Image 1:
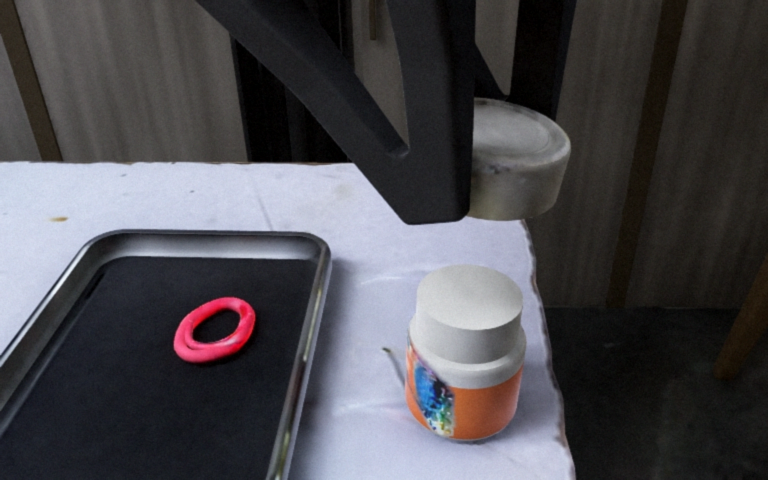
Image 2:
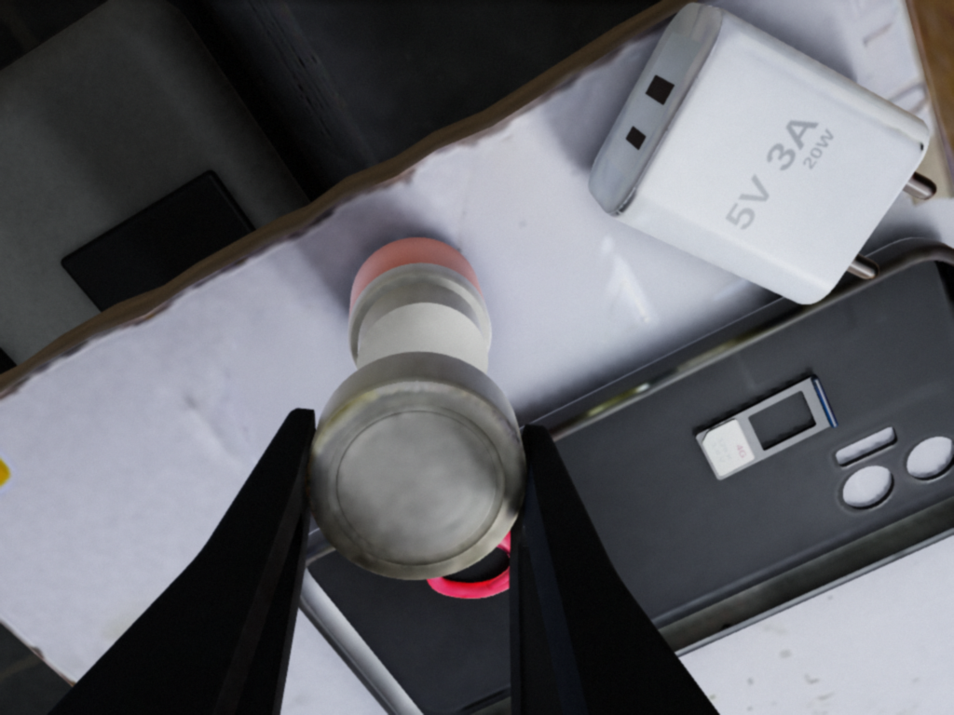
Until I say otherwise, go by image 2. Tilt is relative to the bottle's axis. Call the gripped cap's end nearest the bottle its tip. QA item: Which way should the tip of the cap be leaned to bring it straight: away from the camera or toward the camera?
The tip should be leaned 6° toward the camera.
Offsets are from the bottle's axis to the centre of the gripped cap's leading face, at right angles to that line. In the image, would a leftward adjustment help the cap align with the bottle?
No
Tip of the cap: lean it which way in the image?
Left
